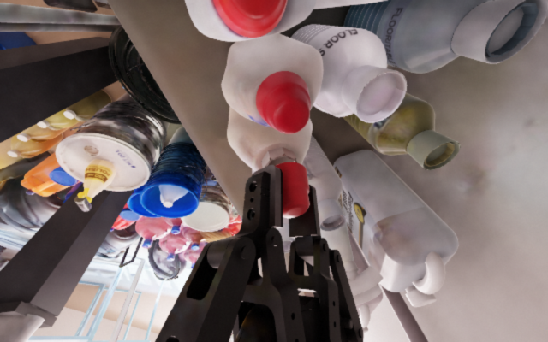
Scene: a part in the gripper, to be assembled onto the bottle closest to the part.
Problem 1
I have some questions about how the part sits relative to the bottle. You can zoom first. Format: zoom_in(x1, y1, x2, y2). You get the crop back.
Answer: zoom_in(230, 120, 330, 220)
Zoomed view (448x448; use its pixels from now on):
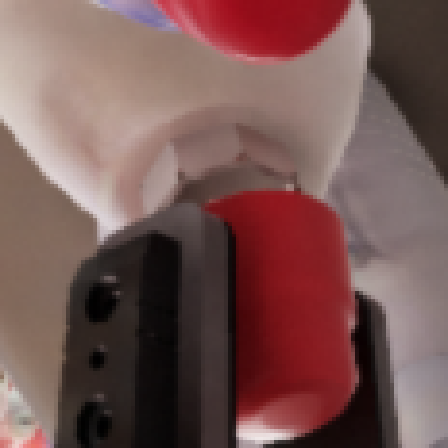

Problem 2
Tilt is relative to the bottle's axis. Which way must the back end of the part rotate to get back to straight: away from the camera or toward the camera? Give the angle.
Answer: Toward the camera, 10°

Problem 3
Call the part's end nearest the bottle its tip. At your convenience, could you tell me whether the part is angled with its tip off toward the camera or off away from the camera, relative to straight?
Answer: Toward

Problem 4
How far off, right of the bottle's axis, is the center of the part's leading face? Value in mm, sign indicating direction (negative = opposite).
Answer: 0.2

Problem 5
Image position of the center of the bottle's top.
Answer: [229, 227]

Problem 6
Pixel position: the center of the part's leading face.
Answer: [240, 260]

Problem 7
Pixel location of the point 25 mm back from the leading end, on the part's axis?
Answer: [285, 392]

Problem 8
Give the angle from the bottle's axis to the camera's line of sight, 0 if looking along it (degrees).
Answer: 41°

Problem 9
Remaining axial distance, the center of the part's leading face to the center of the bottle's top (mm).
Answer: 9.1 mm

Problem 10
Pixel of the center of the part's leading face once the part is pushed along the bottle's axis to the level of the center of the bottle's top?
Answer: [230, 225]

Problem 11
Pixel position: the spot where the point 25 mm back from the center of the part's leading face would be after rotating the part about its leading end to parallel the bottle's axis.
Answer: [273, 378]

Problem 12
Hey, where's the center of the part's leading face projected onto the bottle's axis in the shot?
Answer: [239, 261]
